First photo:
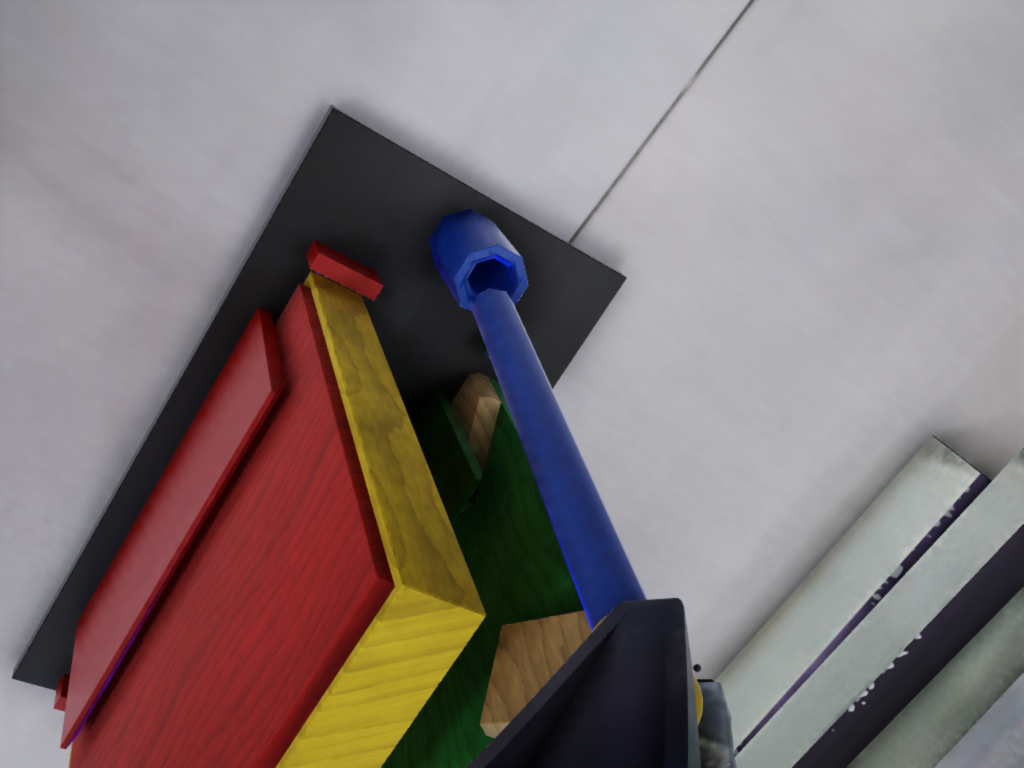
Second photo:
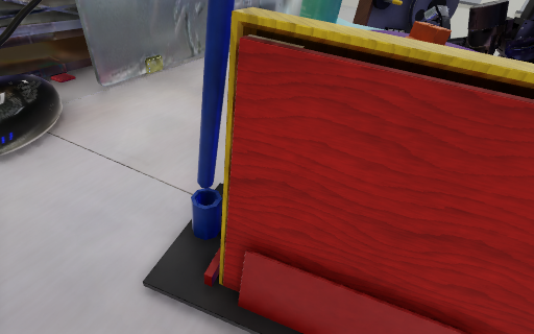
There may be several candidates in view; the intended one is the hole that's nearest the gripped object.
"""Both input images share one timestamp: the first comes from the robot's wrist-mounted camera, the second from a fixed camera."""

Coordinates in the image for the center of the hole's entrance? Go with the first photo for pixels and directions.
(491, 282)
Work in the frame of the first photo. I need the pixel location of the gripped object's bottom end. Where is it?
(490, 301)
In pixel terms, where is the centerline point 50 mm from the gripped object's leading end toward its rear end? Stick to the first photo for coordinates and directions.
(536, 412)
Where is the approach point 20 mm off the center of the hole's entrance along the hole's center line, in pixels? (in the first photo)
(512, 312)
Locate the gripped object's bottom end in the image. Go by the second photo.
(205, 184)
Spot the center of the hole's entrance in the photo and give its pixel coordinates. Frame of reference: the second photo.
(206, 197)
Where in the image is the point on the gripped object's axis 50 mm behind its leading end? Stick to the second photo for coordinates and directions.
(212, 108)
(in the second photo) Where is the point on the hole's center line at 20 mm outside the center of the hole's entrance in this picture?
(206, 173)
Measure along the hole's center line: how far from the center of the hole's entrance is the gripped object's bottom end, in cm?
1.4 cm
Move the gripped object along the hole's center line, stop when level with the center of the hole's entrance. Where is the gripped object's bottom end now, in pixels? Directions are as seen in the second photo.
(205, 202)
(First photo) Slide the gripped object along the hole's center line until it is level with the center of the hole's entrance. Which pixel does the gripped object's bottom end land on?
(476, 280)
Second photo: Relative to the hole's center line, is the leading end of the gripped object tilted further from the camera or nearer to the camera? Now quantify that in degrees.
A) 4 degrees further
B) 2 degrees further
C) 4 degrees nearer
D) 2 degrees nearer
A
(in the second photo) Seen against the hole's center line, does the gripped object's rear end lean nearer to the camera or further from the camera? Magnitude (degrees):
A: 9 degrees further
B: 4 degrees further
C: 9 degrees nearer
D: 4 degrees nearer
D
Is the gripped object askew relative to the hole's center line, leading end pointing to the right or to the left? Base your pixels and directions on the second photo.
Left
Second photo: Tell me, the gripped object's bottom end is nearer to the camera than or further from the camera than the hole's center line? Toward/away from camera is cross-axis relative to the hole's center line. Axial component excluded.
Nearer
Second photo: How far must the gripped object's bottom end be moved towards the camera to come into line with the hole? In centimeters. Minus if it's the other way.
-0.4
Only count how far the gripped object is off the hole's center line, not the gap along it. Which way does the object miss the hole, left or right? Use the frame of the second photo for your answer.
left
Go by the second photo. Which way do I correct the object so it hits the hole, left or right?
right
